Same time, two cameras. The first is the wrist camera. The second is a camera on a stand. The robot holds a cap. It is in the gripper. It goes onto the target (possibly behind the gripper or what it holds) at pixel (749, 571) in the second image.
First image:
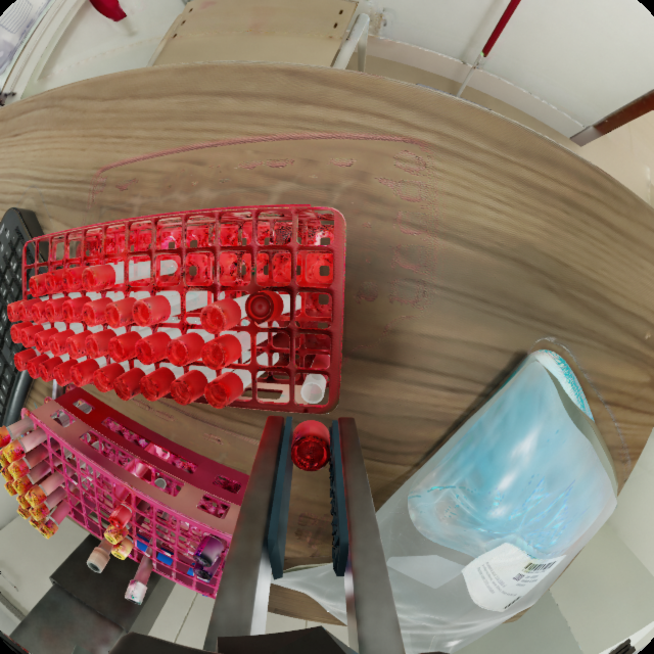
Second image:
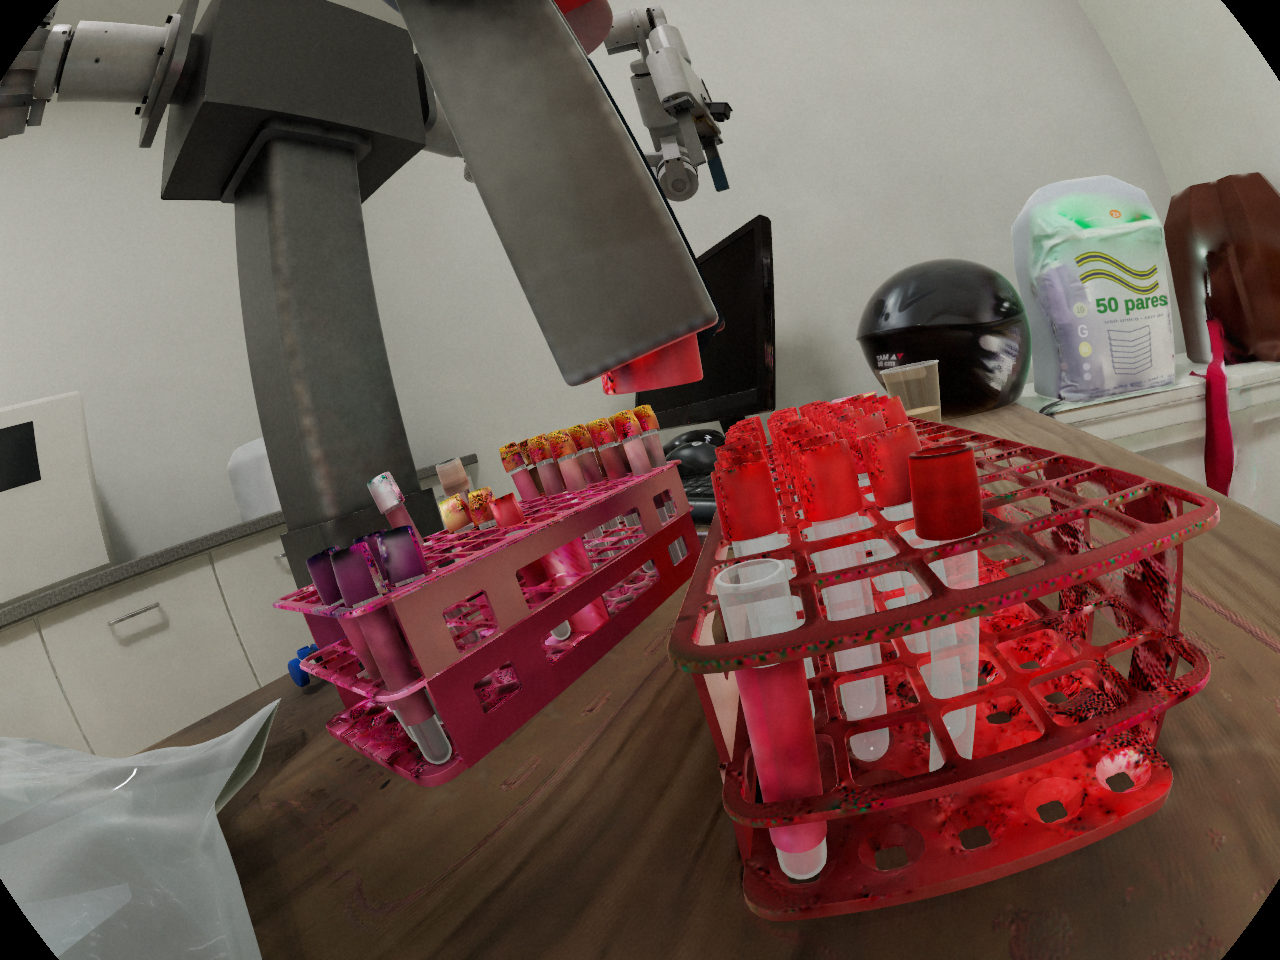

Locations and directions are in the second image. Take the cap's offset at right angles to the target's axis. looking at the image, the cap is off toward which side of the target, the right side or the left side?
the left side

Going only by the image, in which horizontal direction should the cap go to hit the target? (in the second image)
Rightward

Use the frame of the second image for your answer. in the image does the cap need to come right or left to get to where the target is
right

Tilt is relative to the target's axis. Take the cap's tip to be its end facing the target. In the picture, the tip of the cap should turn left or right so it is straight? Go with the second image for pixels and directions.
right

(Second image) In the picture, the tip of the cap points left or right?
left

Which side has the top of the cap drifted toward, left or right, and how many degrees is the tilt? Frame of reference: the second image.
Right, 6°

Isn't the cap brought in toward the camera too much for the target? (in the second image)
Yes

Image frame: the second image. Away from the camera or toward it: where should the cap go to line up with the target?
Away from it

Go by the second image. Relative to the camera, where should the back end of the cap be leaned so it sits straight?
Away from the camera
